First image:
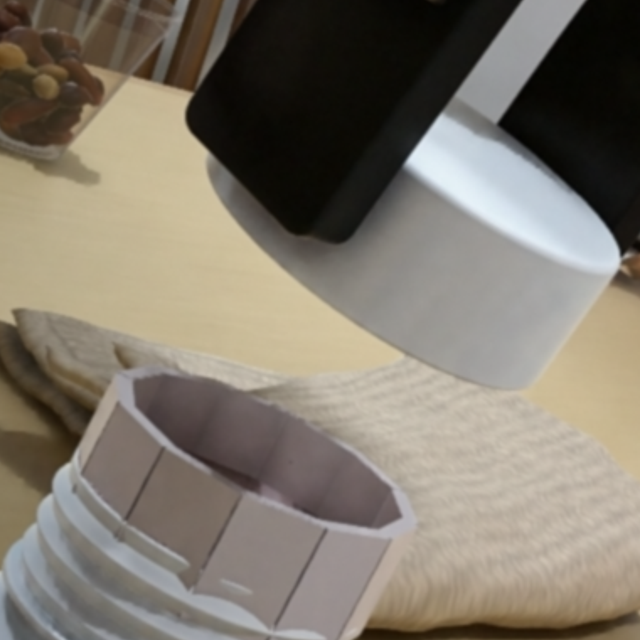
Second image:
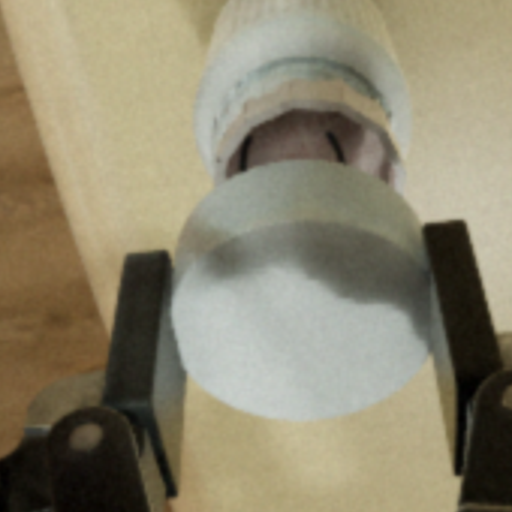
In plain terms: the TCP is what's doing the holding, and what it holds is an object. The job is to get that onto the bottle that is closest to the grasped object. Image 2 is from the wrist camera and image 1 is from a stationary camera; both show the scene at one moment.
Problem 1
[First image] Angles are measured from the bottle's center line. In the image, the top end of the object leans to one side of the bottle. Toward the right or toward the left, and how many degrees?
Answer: Toward the right, 7.4°
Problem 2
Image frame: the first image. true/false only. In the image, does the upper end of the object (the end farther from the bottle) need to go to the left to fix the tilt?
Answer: true
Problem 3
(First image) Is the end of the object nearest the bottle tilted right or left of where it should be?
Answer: left
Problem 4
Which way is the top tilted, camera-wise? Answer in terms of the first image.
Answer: Toward the camera.
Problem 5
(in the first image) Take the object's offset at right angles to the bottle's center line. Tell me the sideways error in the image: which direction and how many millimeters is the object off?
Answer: Right, 1 mm
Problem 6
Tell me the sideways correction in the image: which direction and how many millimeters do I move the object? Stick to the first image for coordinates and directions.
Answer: Left, 1 mm
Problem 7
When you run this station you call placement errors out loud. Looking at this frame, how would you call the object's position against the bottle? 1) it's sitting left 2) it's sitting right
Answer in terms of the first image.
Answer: 2
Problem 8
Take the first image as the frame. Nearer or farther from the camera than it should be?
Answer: nearer
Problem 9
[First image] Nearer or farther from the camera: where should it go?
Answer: farther
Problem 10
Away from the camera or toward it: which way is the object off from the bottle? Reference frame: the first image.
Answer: toward
